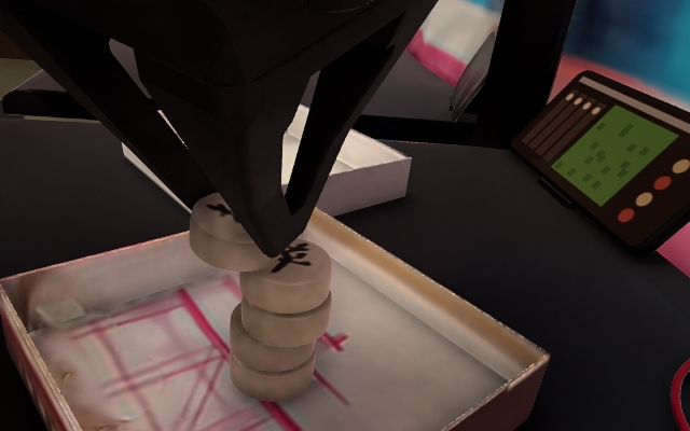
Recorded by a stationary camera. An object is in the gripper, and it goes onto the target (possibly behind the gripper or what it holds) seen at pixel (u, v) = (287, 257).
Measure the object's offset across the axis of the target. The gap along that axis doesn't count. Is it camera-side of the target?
No.

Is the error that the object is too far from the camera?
Yes

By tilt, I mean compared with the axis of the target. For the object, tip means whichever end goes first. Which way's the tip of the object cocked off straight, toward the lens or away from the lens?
Away

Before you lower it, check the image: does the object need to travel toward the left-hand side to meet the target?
No

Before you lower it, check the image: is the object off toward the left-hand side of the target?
Yes

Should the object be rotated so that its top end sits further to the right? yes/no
no
